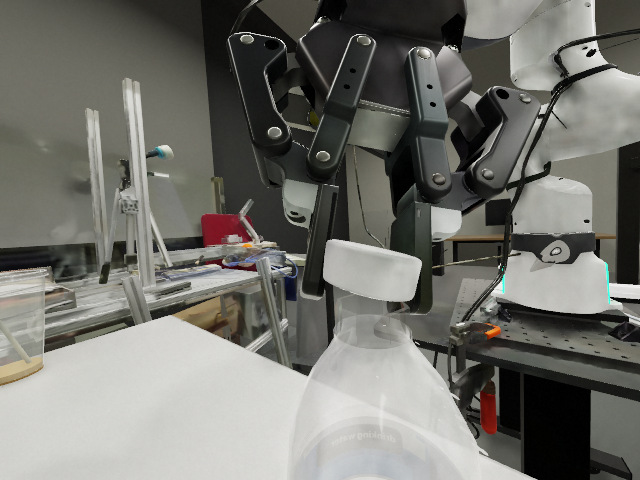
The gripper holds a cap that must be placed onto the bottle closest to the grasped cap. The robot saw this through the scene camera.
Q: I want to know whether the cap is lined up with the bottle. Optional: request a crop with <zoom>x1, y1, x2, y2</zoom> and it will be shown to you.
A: <zoom>290, 230, 460, 400</zoom>
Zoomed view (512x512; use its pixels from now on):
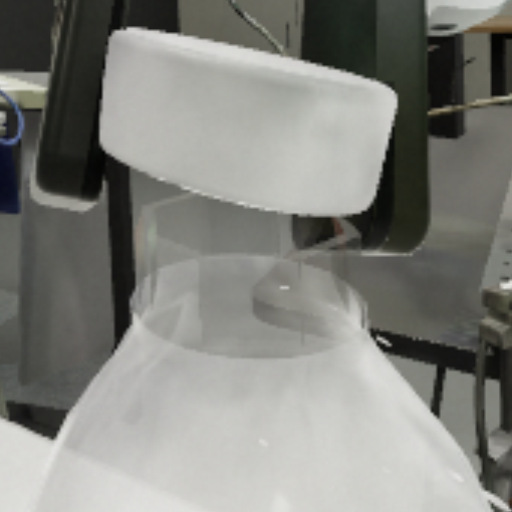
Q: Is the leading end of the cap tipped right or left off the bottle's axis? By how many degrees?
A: left, 14.7°
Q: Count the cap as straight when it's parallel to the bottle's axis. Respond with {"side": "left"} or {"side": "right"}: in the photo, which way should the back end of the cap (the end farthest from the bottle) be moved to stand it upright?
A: {"side": "left"}
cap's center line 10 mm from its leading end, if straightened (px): [219, 71]
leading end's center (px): [224, 165]
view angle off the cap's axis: 77.7°
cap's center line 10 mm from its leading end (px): [244, 73]
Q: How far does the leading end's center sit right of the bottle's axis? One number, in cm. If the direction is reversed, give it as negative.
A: -0.15
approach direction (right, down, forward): [0.06, 1.00, 0.05]
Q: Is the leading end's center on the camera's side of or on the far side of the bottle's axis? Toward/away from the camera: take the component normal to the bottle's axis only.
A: camera's side
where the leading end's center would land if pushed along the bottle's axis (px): [227, 225]
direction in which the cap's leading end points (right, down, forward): [-0.20, 0.98, 0.07]
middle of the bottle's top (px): [240, 219]
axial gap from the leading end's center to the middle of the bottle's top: 0.65 cm
